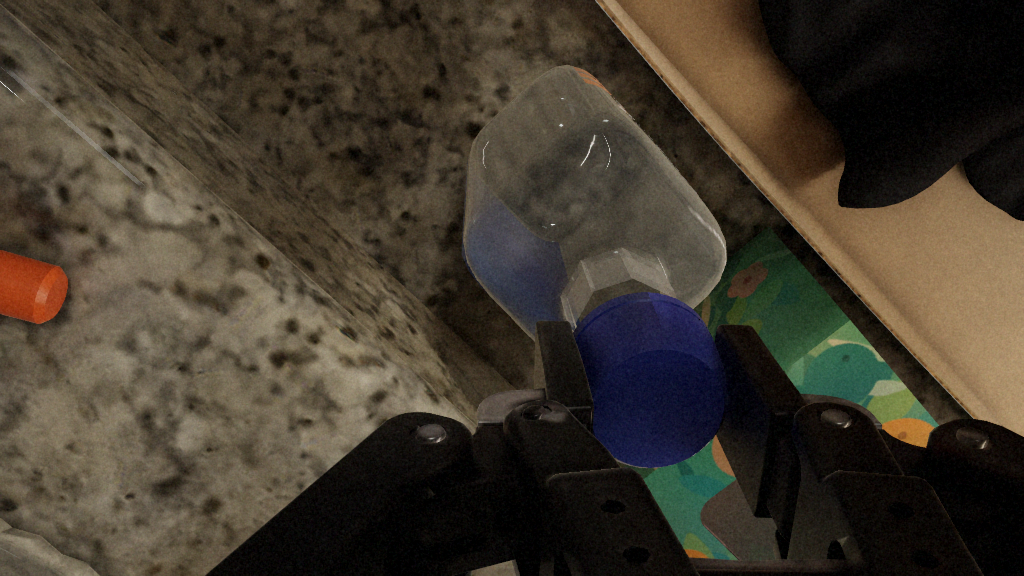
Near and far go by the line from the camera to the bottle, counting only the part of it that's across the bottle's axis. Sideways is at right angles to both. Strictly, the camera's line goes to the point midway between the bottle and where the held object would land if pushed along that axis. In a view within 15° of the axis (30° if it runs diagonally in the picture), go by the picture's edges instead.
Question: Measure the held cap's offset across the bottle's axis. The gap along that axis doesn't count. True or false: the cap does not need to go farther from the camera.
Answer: True
